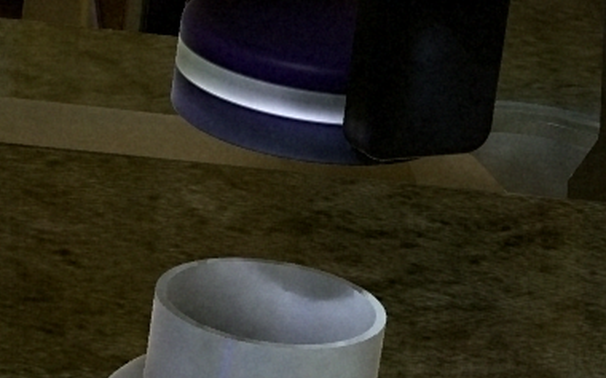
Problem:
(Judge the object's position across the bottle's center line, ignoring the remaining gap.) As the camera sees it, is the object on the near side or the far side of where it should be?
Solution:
the far side

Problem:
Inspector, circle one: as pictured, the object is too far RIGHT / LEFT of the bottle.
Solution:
Right

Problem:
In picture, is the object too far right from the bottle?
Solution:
Yes
